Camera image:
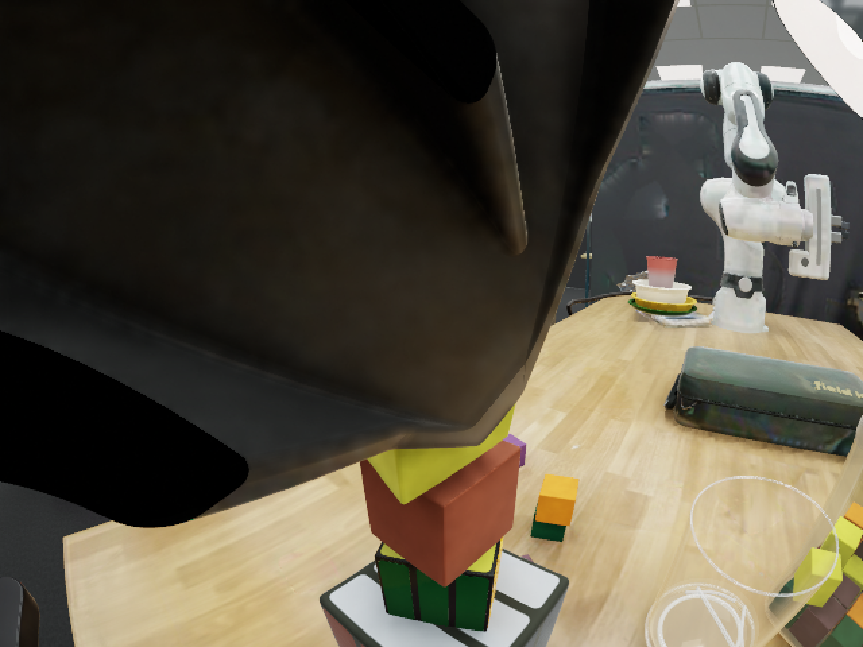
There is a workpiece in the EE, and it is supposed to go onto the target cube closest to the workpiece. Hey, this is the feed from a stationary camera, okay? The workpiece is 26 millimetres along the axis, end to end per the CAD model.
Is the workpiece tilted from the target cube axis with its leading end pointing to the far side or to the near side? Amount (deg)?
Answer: 23° to the far side

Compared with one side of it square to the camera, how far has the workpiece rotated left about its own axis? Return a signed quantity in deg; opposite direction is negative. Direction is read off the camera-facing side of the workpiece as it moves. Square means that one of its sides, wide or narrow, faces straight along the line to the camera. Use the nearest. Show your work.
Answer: Across its leading end, its midline runs from [365, 457] to [467, 399]
Square to the camera, that would run from [357, 428] to [482, 425]
So it's rolled about 34° right
Final answer: -34

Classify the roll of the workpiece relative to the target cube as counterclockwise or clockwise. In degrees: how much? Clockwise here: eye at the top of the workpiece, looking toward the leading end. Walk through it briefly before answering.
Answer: Across its leading end, its midline runs from [365, 457] to [467, 399]
Matched to the target cube, that would run from [371, 464] to [461, 394]
So it's rolled about 9° clockwise
Final answer: 9° clockwise

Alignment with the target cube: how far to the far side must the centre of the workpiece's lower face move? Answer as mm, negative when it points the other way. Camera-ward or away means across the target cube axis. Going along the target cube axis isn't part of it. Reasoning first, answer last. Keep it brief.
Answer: Leading end at [419, 427], target cube at [440, 451]
Gap along the axis ≈ 7.2 mm
Pushed straight on, it lands at [421, 456]
Its miss has a component of 4.9 px to the near side
Scale that way ≈ 2.56 px/mm
Offset = 4.9 / 2.56 = 1.9 mm
Final answer: 1.9
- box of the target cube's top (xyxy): [356, 412, 523, 507]
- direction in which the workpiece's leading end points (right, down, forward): [0.00, 0.80, 0.60]
